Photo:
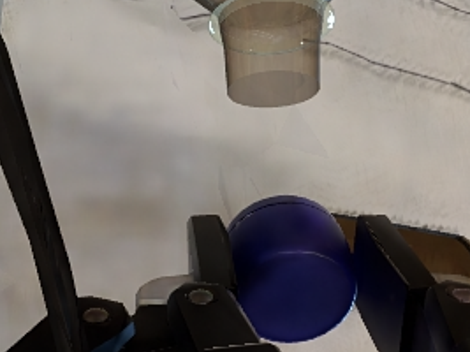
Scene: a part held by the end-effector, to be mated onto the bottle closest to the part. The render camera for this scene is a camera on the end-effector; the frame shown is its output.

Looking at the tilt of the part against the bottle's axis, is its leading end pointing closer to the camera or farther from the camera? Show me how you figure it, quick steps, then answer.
If it were straight, the part would be seen about 78° from end-on
It's seen about 36° from end-on
Its rear end leans 78 - 36 = 42° closer to the camera, so its leading end points farther from the camera
Final answer: Farther
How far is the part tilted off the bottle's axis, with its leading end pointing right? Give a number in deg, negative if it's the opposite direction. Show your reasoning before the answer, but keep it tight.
Leading end at (280, 244)
20 mm back along its center line: (293, 294)
If it were straight, that would be at (283, 324)
The difference has a component of 10.0 px right
At about 4.3 px/mm, that's 10.0 / 4.3 = 2.3 mm
Its rear end leans asin(2.3 / 20) = 7° that way, so its leading end points left
Final answer: -7
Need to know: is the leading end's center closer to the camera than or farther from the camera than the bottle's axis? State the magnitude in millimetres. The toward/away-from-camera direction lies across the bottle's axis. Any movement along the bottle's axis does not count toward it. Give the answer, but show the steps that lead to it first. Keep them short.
Leading end at (280, 244), bottle at (273, 90)
Gap along the axis ≈ 37.0 mm
Pushed straight on, it lands at (275, 107)
Its miss has a component of 16.8 px farther from the camera
Scale that way ≈ 1.54 px/mm
Offset = 16.8 / 1.54 = 10.9 mm
Final answer: Farther, 10.9 mm
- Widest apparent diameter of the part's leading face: 120 px
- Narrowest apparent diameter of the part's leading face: 96 px
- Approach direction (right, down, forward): [0.01, -0.96, 0.27]
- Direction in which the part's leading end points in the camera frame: [0.00, -0.52, 0.86]
